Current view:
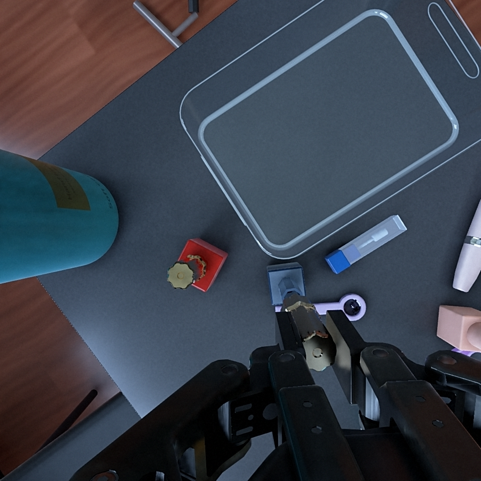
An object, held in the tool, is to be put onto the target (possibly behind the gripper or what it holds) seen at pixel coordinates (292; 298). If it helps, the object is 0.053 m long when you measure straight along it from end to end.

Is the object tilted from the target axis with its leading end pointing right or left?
Left

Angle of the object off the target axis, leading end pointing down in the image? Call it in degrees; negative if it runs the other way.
-6.4

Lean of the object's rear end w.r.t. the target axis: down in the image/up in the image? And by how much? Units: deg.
6.4° down
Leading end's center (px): (296, 309)
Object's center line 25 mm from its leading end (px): (304, 326)
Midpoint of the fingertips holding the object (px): (308, 332)
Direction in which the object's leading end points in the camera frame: [-0.01, -0.15, 0.99]
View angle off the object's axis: 20.3°

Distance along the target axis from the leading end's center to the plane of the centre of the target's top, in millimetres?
Unclear from nearly end-on: about 16 to 41 mm. A side view would settle it.
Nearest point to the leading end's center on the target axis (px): (297, 309)
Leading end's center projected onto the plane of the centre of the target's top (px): (292, 298)
